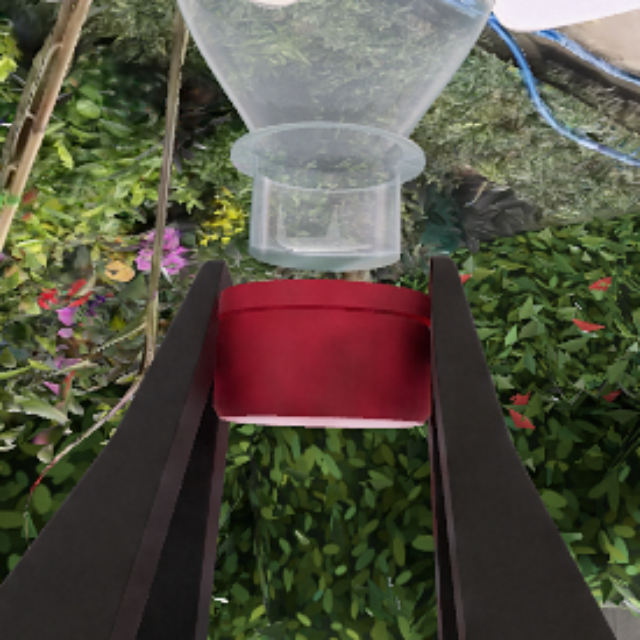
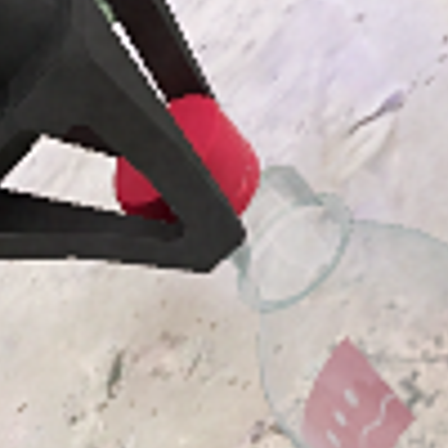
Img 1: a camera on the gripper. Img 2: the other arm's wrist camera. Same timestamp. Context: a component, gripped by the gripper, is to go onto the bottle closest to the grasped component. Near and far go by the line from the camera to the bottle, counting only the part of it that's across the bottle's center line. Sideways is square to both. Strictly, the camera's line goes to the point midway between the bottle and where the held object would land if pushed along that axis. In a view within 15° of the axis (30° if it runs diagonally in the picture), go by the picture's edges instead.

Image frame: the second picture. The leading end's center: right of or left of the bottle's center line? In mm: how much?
8 mm left
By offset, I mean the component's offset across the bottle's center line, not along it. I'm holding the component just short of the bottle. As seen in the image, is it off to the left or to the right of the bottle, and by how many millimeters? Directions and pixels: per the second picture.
To the left, 8 mm
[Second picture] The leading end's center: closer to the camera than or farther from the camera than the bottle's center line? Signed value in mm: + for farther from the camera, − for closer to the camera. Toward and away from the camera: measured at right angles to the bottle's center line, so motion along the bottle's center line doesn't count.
5
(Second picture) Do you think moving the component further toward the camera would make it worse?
No
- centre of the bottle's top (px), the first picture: (324,255)
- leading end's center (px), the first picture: (325,298)
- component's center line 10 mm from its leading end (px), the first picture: (323,366)
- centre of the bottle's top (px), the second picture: (257,209)
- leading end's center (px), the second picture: (205,200)
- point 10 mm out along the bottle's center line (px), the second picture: (234,181)
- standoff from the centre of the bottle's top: 9 mm
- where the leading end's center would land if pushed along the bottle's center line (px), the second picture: (225,224)
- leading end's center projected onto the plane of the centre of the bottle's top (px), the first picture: (327,241)
